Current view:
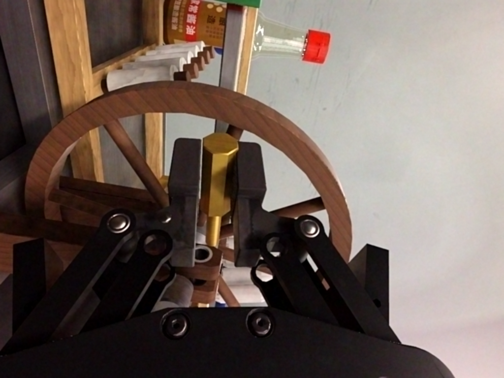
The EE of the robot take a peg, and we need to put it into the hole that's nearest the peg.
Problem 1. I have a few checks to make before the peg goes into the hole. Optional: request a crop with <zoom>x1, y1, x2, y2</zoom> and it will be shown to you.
<zoom>150, 160, 270, 280</zoom>
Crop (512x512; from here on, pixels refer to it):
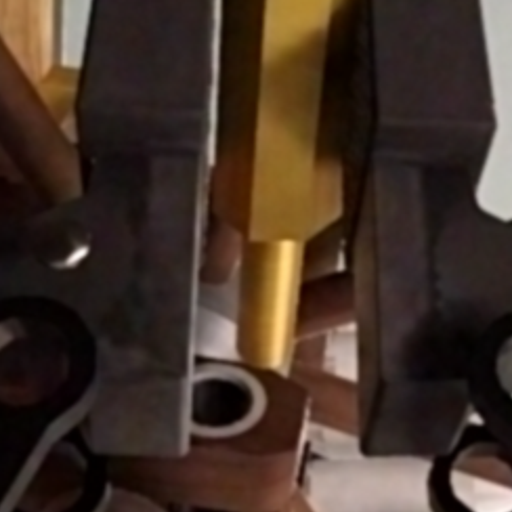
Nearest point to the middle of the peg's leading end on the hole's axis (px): (216,363)
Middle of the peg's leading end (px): (263,351)
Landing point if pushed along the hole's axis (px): (260,387)
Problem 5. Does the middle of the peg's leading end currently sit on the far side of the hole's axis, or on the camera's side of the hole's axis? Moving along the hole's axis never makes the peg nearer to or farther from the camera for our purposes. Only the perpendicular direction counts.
Far side
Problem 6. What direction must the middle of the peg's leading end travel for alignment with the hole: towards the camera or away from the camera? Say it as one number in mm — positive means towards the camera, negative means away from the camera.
+1.8
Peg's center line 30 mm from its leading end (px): (284,103)
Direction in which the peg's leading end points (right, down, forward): [-0.14, 0.72, 0.68]
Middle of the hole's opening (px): (214,400)
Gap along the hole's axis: 4.4 mm
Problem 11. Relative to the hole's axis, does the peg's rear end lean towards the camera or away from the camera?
Towards
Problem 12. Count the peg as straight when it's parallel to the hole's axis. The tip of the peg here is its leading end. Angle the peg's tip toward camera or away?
toward
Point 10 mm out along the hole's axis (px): (219,314)
